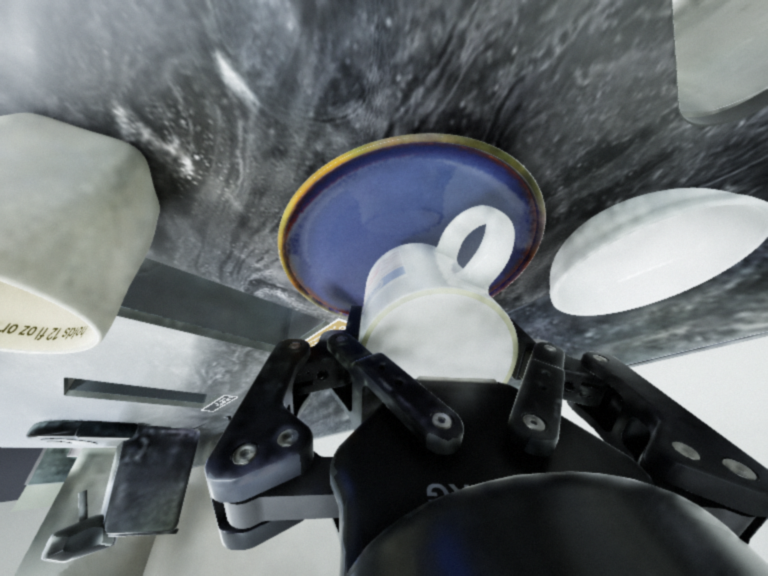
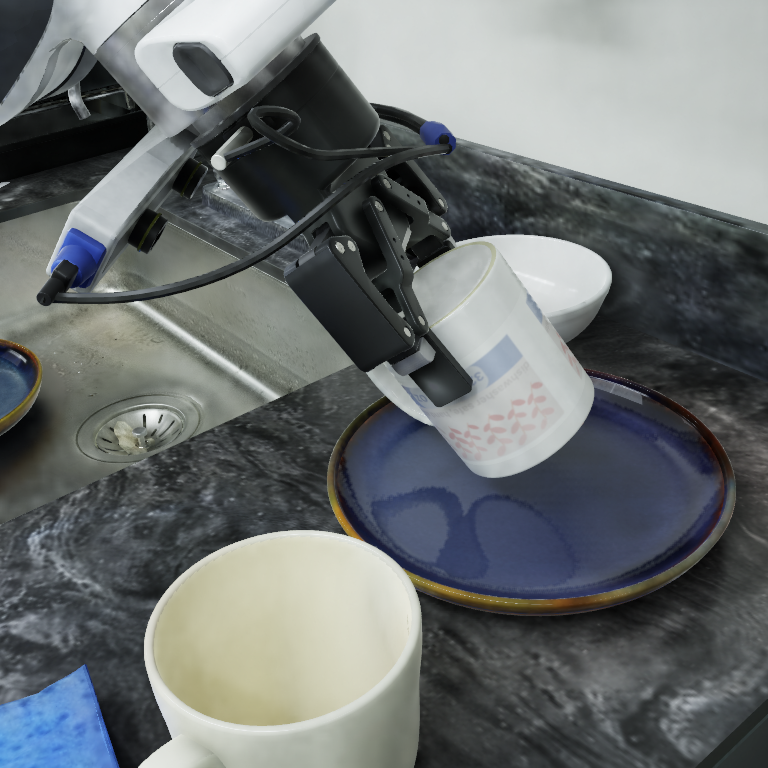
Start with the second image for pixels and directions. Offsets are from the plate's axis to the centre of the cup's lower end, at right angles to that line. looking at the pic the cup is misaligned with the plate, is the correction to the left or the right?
to the left
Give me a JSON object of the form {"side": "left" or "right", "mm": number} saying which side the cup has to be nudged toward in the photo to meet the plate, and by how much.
{"side": "left", "mm": 1.5}
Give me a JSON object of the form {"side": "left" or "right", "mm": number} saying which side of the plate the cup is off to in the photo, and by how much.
{"side": "right", "mm": 1.5}
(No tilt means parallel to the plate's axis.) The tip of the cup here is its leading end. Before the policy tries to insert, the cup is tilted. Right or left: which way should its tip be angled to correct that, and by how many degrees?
Left, 32 degrees
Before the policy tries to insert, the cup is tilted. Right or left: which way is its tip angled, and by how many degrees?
Right, 32 degrees
